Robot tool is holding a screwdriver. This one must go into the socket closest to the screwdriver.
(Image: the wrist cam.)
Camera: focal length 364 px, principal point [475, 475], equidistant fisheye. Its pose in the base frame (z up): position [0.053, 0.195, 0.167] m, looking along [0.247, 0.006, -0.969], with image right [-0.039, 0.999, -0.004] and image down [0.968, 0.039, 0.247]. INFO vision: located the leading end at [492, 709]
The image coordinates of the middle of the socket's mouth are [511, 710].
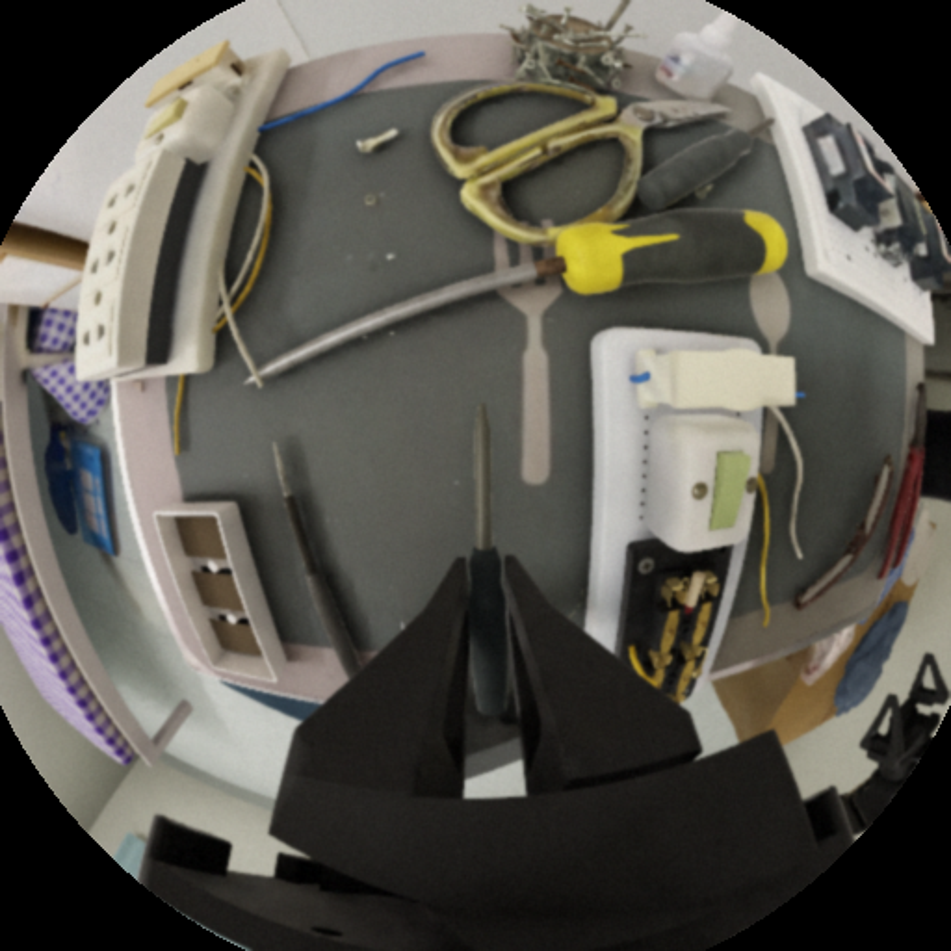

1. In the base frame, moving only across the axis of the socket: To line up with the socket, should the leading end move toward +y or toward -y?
+y
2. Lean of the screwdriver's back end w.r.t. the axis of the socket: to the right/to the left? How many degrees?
left, 0.3°
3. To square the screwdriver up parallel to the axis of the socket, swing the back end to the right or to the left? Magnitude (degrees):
right, 0.3°
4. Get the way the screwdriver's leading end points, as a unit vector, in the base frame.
[0.98, 0.08, 0.15]
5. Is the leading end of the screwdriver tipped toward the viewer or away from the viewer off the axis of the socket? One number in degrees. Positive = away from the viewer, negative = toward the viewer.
-8.7
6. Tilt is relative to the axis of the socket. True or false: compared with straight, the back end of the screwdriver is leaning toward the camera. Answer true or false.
false
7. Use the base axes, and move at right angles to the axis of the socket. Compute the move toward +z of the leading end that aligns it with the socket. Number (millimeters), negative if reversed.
0.1
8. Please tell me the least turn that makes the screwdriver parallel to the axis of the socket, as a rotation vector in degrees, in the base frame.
[-1, 9, 0]
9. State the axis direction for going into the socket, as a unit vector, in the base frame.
[1.00, 0.09, 0.00]
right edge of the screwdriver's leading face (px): [505, 709]
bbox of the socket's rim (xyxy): [492, 696, 530, 724]
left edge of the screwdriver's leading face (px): [478, 710]
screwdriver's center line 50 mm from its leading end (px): [487, 590]
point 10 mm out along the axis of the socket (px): [511, 693]
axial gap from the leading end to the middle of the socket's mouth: 0.8 mm
